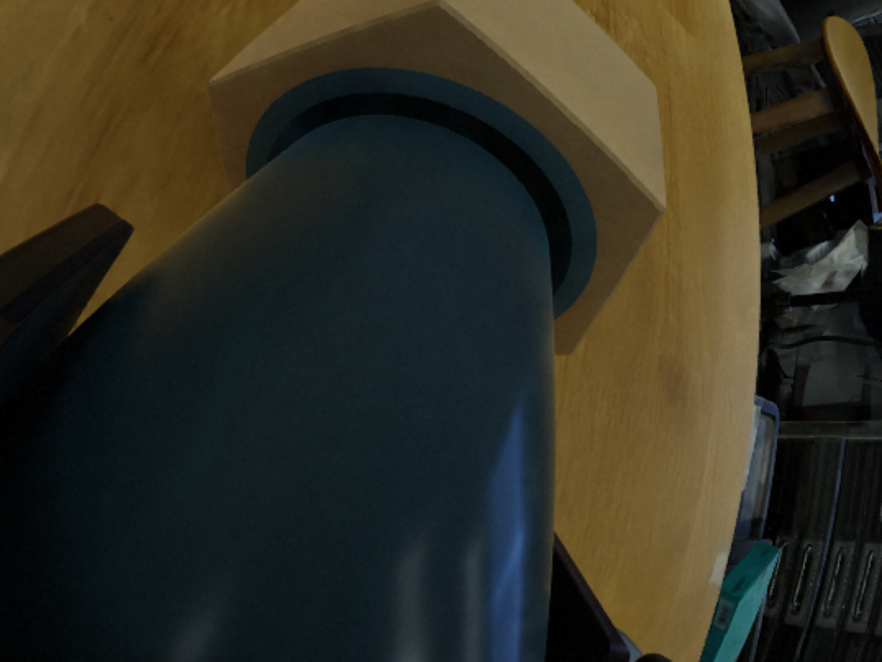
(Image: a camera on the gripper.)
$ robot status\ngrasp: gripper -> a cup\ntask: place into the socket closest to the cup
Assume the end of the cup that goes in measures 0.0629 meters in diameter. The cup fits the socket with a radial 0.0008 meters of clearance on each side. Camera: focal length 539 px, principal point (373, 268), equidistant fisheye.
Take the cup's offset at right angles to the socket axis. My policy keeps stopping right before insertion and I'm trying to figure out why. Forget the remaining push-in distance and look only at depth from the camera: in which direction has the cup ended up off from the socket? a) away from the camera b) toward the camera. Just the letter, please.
b

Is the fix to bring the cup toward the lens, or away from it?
Away from the lens, 3.2 mm.
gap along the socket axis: 0.0049 m
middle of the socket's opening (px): (409, 232)
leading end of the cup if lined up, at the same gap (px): (401, 250)
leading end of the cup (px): (404, 240)

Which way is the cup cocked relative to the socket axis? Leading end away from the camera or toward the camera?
away

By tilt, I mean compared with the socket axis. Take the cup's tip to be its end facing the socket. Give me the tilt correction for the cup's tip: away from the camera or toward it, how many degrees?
Toward the camera, 6°
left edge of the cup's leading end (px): (275, 183)
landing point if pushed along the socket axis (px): (412, 222)
